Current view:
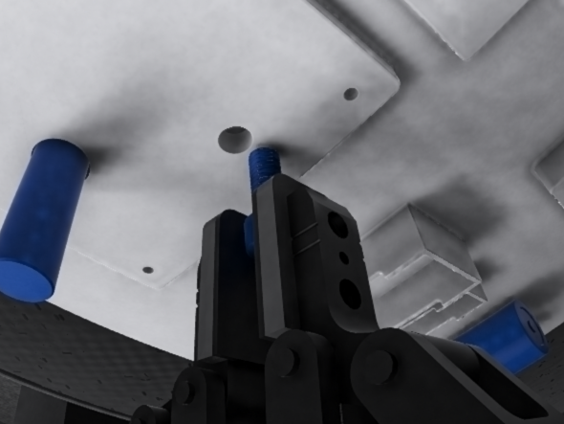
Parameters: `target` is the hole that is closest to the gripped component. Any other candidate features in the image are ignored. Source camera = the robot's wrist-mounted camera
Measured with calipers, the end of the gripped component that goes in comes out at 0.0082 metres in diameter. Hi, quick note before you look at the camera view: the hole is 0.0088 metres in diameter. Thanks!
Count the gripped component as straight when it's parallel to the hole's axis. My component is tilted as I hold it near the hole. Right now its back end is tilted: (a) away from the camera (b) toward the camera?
a
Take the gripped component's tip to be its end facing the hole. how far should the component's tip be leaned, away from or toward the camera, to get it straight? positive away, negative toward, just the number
+11°
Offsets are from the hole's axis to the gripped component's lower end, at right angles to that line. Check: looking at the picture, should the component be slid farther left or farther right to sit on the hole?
Farther left
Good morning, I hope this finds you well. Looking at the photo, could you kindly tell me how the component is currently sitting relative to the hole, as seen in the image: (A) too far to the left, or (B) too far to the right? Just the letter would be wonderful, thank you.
B
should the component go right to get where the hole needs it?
no
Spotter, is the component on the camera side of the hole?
No
